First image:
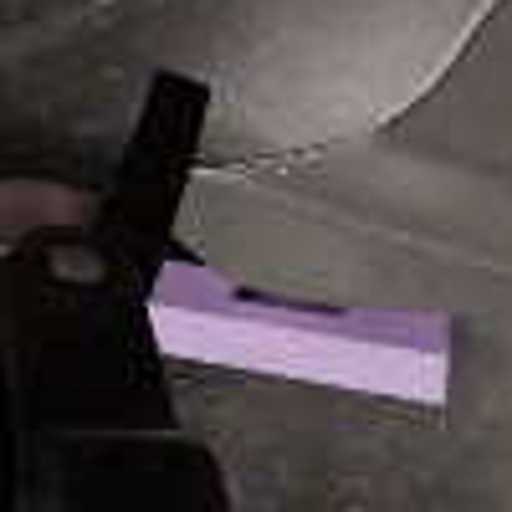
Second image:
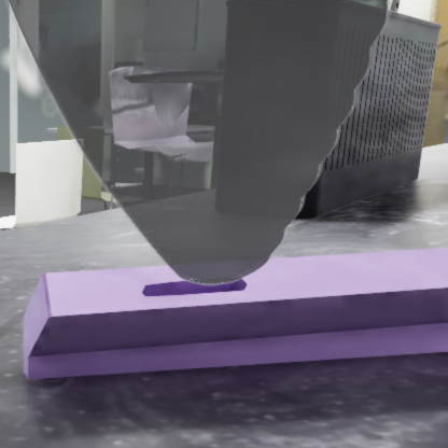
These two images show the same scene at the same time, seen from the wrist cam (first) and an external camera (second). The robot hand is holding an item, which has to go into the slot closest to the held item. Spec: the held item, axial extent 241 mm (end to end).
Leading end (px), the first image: (262, 289)
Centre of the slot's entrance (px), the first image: (288, 302)
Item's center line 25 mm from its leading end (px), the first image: (285, 273)
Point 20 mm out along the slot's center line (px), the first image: (279, 262)
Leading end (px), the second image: (222, 282)
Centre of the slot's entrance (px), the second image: (194, 286)
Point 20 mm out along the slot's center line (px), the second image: (227, 251)
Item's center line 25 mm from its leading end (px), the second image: (221, 217)
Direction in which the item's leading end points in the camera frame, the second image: [0.20, 0.50, 0.84]
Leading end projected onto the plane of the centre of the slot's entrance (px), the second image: (217, 287)
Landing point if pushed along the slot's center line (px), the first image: (264, 295)

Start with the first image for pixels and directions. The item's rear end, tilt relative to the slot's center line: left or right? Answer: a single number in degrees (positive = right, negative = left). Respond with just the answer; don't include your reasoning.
11.5

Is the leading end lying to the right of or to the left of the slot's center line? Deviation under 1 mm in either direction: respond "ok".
Left

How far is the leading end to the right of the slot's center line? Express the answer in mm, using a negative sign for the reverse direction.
-4

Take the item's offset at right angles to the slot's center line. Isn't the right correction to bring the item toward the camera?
Yes

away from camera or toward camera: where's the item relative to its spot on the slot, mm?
away from camera, 3 mm

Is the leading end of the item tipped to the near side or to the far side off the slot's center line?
Far side

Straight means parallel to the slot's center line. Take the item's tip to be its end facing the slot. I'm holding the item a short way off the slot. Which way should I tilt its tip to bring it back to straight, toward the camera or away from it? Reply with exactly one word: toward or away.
toward
